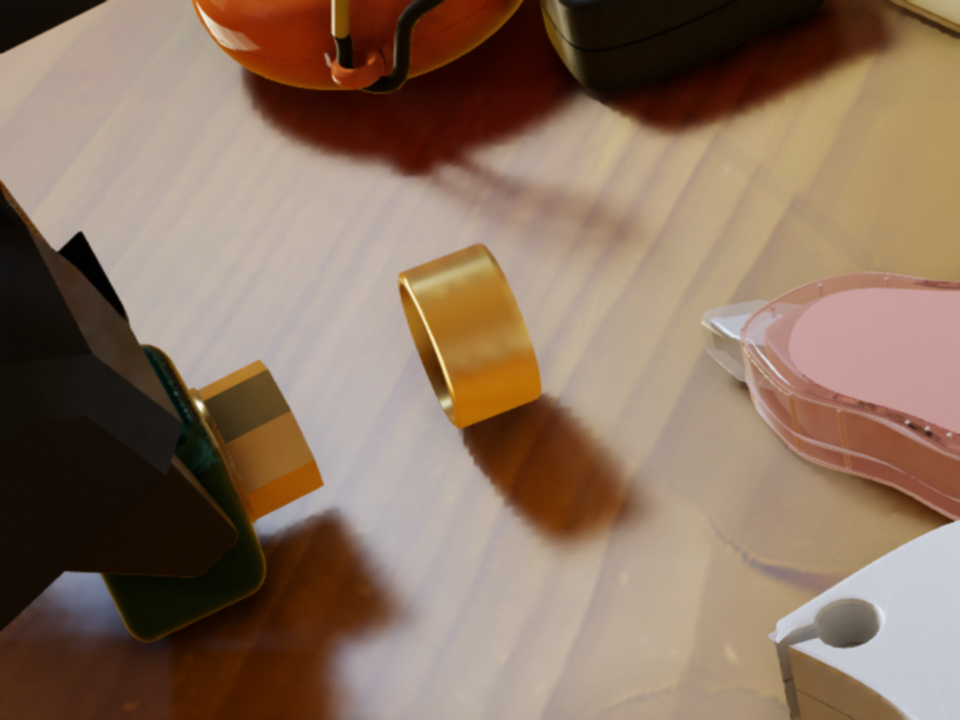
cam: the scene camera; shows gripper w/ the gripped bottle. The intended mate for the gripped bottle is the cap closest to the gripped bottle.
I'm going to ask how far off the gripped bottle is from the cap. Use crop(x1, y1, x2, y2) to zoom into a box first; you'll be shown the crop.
crop(110, 200, 520, 610)
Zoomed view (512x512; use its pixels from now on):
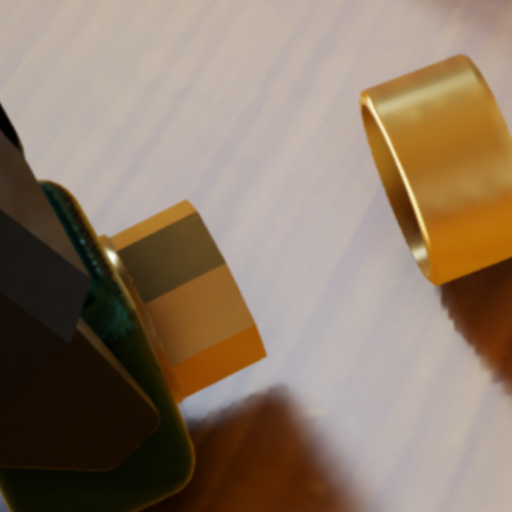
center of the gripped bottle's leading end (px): [229, 276]
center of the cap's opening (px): [395, 189]
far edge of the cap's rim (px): [386, 193]
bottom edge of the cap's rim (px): [428, 276]
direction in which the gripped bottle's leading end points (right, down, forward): [0.89, -0.42, 0.15]
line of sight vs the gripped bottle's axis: 86 degrees
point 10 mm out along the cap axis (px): [331, 214]
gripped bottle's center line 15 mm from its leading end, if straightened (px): [131, 314]
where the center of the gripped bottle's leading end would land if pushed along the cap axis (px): [405, 208]
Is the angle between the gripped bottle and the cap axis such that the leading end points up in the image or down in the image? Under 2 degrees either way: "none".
up
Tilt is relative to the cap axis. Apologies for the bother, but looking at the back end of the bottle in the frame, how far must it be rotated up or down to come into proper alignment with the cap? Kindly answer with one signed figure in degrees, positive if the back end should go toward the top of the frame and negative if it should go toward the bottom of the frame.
+4°
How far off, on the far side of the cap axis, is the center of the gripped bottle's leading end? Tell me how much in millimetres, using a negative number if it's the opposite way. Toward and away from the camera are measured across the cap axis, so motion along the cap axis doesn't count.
-4.1
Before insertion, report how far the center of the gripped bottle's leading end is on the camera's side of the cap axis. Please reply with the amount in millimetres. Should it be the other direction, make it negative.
+4.1
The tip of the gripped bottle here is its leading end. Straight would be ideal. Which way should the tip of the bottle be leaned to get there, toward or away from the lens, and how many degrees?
Toward the lens, 2°
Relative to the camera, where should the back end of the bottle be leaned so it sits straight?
Away from the camera
